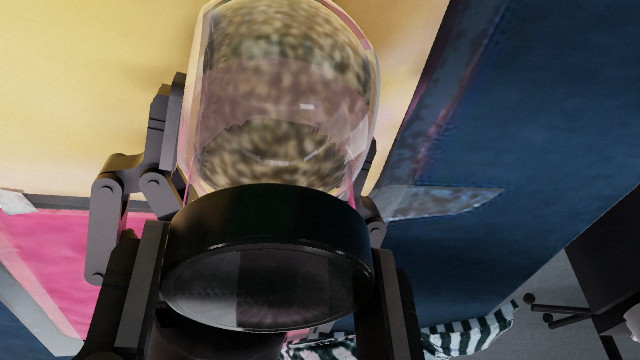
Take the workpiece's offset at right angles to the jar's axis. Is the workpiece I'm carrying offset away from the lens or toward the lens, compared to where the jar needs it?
It's offset toward the lens.

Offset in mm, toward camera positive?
3 mm
